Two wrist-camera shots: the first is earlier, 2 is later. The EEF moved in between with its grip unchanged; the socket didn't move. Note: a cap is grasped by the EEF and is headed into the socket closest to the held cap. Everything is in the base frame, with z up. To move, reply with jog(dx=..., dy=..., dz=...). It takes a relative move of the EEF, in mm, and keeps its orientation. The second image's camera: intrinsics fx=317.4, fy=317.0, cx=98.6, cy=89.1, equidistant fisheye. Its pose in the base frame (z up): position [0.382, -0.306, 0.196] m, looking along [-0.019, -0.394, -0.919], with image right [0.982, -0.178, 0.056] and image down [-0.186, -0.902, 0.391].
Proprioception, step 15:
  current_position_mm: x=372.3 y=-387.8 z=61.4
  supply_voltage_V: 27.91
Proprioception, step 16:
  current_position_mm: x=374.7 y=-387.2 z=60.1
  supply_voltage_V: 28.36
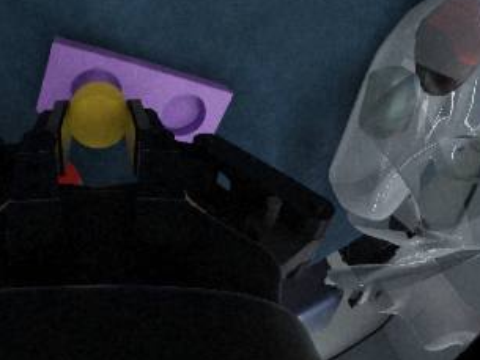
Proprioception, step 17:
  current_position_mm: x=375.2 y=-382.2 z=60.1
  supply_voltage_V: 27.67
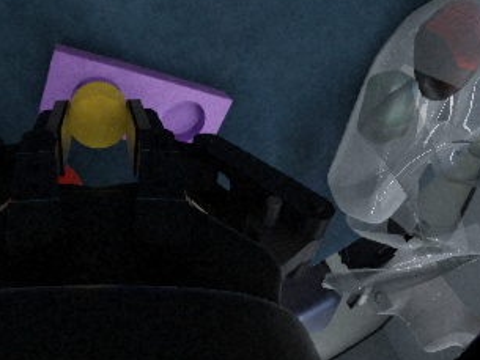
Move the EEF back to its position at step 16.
jog(dx=-0.5, dy=-5.0, dz=0.0)
